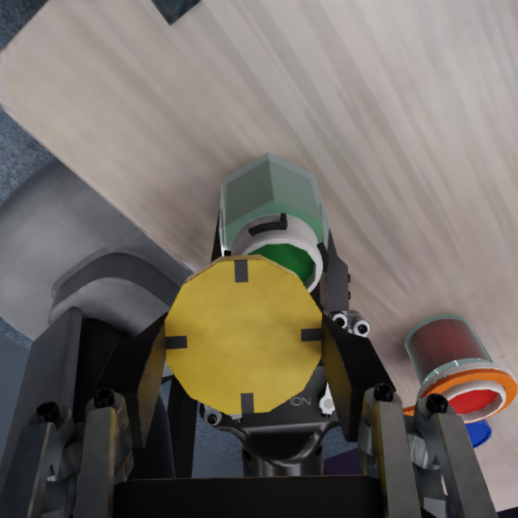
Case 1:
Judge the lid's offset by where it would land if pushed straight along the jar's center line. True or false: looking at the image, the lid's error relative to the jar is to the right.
False

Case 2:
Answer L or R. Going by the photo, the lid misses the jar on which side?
L

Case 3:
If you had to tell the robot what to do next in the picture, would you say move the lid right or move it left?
I'd say move it right.

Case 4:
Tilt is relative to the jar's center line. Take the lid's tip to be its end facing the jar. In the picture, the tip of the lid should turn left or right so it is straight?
right

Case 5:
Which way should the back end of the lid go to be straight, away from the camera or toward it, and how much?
Away from the camera, 33 degrees.

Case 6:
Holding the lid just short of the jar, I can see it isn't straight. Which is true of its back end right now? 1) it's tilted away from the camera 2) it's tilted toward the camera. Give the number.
2

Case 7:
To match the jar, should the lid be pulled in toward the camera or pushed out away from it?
Pushed out

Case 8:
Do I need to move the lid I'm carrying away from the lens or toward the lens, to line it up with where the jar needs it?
I need to move it away from the lens.

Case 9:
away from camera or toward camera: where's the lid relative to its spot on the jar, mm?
toward camera, 1.2 mm
